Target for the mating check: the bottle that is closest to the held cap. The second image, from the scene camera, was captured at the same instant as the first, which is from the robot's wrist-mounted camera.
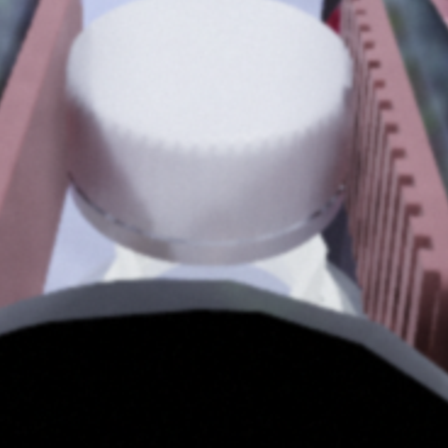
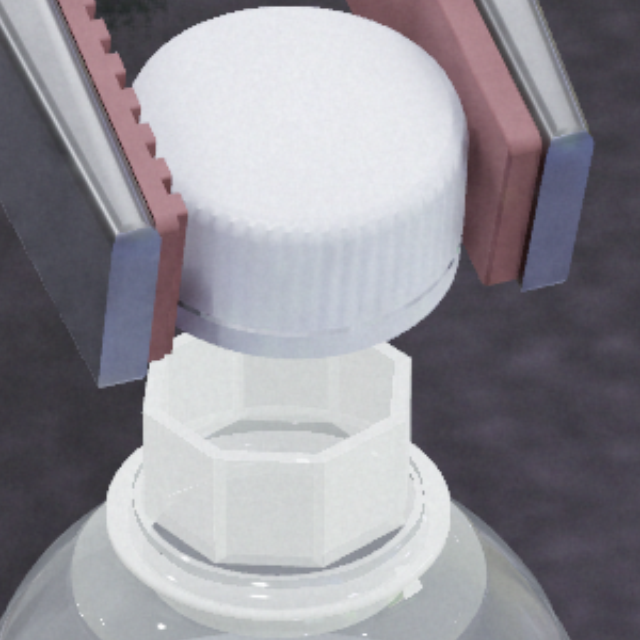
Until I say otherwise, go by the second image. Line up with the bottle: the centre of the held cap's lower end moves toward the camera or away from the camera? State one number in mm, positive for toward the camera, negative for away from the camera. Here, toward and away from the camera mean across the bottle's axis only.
2.1

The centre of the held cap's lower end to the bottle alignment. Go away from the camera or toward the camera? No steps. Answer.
Toward

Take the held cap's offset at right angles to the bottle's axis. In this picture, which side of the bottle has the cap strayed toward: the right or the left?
It has strayed toward the right.

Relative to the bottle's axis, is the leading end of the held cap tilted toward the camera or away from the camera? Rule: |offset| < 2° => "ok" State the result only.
Away

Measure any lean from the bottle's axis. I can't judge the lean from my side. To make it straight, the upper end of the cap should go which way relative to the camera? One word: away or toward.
away
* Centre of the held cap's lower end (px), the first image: [205, 171]
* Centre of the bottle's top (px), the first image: [219, 242]
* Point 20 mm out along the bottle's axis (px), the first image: [222, 124]
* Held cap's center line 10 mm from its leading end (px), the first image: [207, 96]
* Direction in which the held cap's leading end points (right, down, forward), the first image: [0.02, 0.83, 0.56]
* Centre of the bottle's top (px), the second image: [277, 384]
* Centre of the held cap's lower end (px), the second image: [288, 238]
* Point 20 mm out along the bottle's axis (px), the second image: [276, 197]
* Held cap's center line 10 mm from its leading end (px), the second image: [293, 155]
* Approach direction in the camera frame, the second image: [0.02, 0.81, 0.58]
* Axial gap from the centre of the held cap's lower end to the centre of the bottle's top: 14.2 mm
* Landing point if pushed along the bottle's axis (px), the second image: [289, 370]
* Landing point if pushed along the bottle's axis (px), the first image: [205, 252]

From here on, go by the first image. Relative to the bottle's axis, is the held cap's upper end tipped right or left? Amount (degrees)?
1° right

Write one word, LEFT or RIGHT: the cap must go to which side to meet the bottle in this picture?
RIGHT

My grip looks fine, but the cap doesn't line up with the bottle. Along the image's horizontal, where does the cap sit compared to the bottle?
To the left of it.

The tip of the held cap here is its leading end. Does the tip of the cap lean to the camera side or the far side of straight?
It leans to the camera side, by 10°.

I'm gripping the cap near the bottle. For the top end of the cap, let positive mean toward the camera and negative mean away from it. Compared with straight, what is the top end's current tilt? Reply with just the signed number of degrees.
-10
